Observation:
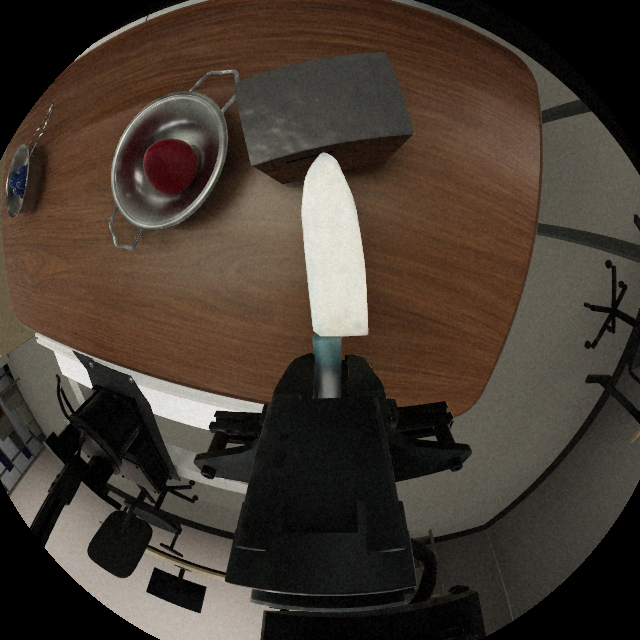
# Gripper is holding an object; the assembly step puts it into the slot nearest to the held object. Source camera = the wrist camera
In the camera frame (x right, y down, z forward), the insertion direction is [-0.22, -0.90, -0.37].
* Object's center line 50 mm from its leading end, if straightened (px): (349, 263)
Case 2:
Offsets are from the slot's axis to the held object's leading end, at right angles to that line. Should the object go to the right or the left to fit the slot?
It should go to the left.
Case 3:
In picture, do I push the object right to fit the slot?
No
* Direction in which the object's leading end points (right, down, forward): [-0.07, -0.92, -0.38]
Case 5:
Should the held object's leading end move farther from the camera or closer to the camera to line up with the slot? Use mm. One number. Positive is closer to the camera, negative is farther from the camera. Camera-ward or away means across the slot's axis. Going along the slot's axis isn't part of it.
-9.3
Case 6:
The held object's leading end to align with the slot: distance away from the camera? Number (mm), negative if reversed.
9.3
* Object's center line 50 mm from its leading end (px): (331, 265)
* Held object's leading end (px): (324, 152)
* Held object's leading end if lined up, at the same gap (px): (310, 161)
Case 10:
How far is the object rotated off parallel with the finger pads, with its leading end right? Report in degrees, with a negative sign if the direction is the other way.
0
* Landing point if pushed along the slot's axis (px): (323, 148)
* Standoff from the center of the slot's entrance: 2.2 mm
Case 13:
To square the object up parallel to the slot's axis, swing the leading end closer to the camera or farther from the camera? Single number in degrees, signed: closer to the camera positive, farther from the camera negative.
1
